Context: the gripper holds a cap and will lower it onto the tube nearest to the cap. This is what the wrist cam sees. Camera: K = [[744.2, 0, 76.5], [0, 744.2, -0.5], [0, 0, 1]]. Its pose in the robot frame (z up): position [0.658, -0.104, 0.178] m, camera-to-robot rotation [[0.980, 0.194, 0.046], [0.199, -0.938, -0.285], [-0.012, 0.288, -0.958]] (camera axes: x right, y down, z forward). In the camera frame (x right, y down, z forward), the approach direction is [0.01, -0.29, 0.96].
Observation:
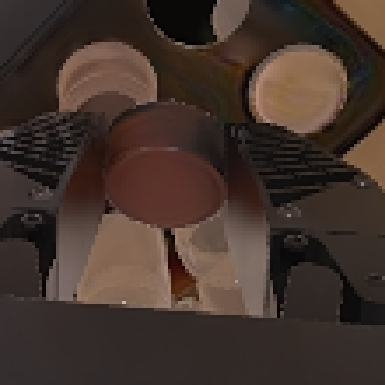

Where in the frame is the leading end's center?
[167, 143]
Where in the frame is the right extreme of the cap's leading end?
[229, 144]
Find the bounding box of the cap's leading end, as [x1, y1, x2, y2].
[106, 99, 229, 184]
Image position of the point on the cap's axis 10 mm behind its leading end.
[165, 174]
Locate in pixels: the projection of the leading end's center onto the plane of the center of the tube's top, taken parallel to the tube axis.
[161, 117]
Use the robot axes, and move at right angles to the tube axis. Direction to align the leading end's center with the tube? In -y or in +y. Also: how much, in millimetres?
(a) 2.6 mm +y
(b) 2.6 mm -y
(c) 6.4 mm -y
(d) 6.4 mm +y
c
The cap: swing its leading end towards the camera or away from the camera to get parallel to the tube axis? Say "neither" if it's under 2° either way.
Away
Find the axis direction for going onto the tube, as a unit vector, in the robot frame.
[0.00, 0.00, -1.00]
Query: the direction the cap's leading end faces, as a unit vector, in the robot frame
[0.06, 0.37, -0.93]
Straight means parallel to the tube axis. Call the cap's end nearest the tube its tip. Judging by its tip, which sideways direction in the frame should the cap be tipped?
Left
